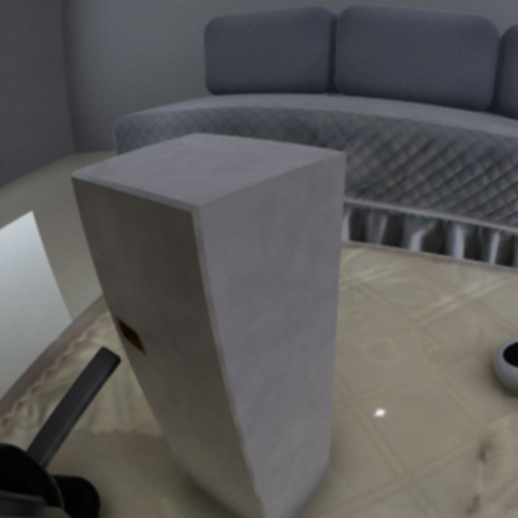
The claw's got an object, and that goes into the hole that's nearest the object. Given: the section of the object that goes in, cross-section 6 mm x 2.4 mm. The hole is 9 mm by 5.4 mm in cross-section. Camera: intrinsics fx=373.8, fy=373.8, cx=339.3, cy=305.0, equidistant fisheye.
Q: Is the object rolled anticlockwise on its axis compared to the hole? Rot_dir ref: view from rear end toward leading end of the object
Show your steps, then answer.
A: Across its leading end, its midline runs from x=103, y=346 to x=121, y=358
Matched to the hole, that would run from x=104, y=348 to x=120, y=356
So it's rolled about 13° clockwise
=> No
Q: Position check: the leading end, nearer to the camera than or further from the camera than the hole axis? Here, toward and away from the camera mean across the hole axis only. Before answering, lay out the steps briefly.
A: Leading end at x=112, y=352, hole at x=130, y=335
Gap along the axis ≈ 4.3 mm
Pushed straight in, it lands at x=127, y=342
Its miss has a component of 6.5 px further from the camera
Scale that way ≈ 1.16 px/mm
Offset = 6.5 / 1.16 = 5.6 mm
=> Further
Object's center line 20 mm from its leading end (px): x=60, y=423
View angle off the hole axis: 74°
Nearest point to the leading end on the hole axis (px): x=115, y=346
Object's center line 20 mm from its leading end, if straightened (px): x=42, y=403
